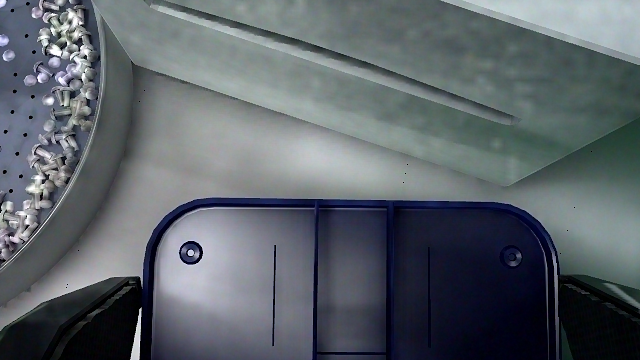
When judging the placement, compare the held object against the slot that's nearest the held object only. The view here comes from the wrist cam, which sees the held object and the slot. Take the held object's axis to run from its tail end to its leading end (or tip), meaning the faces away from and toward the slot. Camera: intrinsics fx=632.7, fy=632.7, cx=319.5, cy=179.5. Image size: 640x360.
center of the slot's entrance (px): x=330, y=58
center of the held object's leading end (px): x=351, y=199
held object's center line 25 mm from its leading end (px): x=351, y=350
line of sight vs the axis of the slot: 69 degrees
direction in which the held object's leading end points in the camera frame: [0.01, -0.99, 0.10]
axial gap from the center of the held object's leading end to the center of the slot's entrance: 23 mm
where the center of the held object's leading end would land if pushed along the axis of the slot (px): x=391, y=77
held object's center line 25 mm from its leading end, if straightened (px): x=305, y=344

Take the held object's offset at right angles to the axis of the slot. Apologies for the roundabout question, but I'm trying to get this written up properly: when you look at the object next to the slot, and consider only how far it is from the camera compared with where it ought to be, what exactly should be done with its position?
Move it farther from the camera

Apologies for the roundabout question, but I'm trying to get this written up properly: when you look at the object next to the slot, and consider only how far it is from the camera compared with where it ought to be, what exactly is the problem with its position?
It's too close to the camera

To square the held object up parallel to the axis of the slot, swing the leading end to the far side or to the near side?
far side

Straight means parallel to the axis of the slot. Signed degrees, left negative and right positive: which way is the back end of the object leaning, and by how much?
+18°

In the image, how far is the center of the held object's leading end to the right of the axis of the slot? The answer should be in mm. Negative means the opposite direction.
11

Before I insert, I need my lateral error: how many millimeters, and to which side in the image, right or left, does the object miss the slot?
11 mm, right
